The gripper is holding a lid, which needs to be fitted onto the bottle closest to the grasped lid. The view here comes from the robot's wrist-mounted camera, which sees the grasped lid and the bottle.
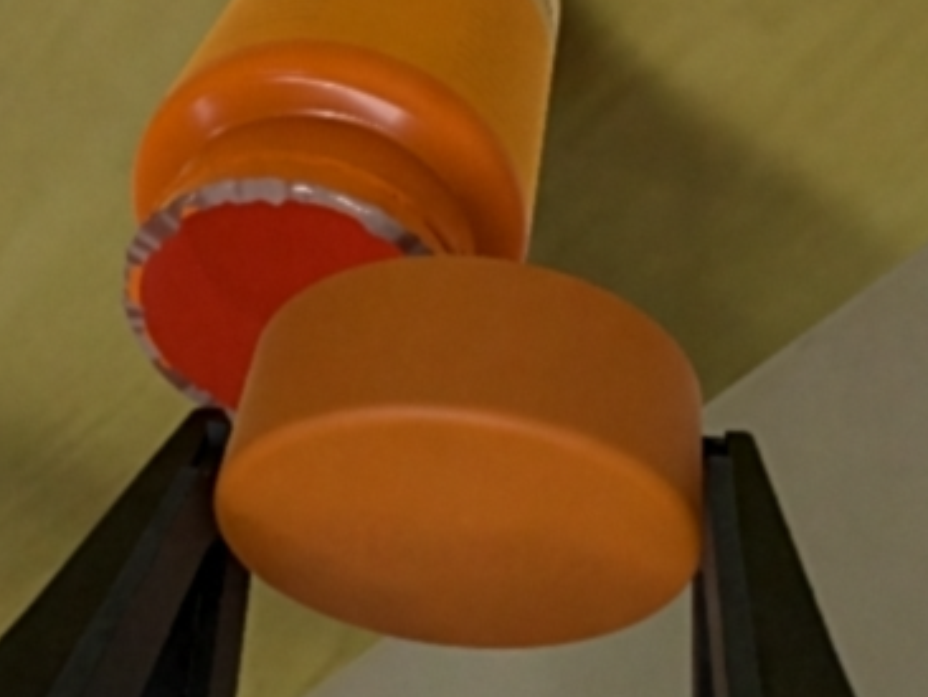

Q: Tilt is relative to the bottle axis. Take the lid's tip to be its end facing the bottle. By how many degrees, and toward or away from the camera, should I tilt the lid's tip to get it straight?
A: 10 degrees, away from the camera.
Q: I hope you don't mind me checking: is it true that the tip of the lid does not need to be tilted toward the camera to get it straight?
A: Yes
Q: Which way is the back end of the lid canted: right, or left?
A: It's canted right.
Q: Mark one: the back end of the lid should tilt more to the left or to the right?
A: left
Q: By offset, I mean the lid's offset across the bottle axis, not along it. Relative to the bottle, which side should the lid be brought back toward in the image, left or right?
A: Left
